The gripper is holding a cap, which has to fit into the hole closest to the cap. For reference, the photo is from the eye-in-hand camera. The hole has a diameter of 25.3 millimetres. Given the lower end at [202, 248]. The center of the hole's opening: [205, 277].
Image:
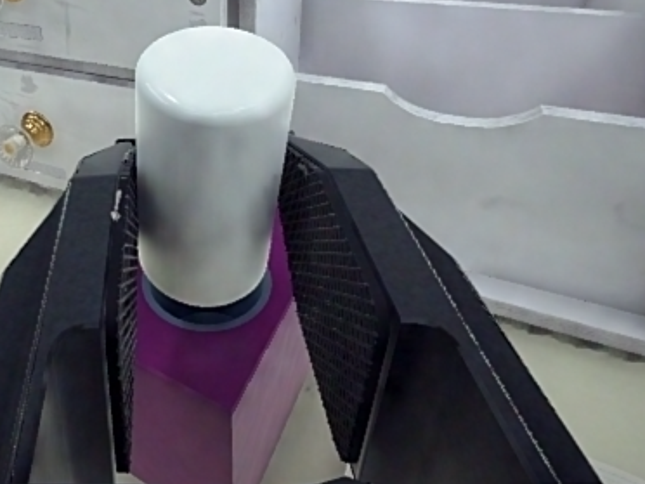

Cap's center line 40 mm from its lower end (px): [214, 76]
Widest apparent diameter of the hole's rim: 115 px
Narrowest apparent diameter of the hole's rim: 86 px
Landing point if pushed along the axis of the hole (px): [205, 322]
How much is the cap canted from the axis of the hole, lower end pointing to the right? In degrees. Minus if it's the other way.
-4
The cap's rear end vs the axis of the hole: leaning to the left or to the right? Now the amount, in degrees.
Right, 4 degrees
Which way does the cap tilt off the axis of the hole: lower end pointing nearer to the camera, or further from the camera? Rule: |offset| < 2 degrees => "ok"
Further
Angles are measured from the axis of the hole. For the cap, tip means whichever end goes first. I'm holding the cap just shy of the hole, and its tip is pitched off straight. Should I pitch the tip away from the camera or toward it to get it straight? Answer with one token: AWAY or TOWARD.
TOWARD
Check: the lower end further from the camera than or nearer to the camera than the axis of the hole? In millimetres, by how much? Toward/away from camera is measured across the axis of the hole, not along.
Nearer, 12.0 mm
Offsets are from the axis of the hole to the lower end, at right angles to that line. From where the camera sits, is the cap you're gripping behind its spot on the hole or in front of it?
In front
